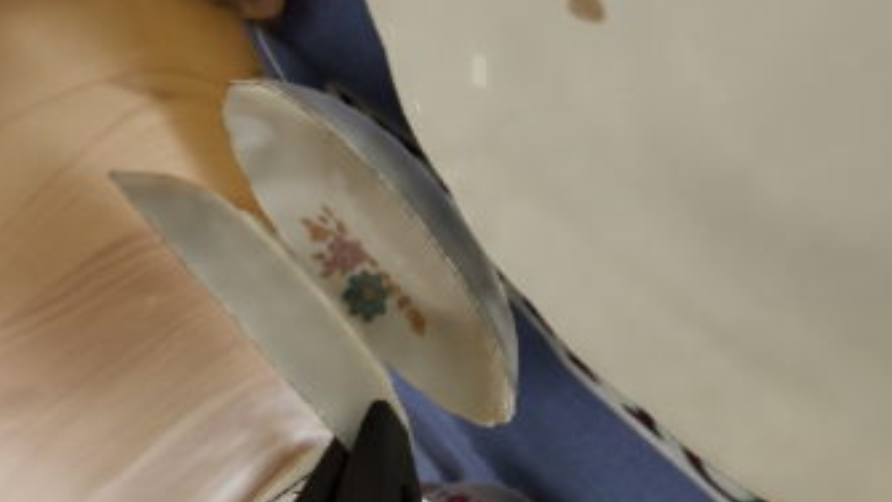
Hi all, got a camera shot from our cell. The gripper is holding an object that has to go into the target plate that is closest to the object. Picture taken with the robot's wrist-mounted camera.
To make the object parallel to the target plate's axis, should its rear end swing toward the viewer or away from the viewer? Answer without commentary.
Toward
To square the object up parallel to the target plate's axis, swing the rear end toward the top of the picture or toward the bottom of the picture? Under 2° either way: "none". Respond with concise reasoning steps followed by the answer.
Leading end at (314, 300)
20 mm back along its center line: (259, 348)
If it were straight, that would be at (258, 346)
The difference has a component of 1.8 px toward the bottom of the picture
At about 3.7 px/mm, that's 1.8 / 3.7 = 0.5 mm
Its rear end leans asin(0.5 / 20) = 1° that way, so its leading end points toward the top of the picture
So: none
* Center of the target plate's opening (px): (354, 269)
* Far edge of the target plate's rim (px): (324, 293)
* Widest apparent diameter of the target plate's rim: 418 px
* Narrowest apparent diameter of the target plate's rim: 115 px
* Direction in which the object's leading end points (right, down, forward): [0.75, -0.65, 0.14]
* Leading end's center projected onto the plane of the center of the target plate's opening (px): (352, 269)
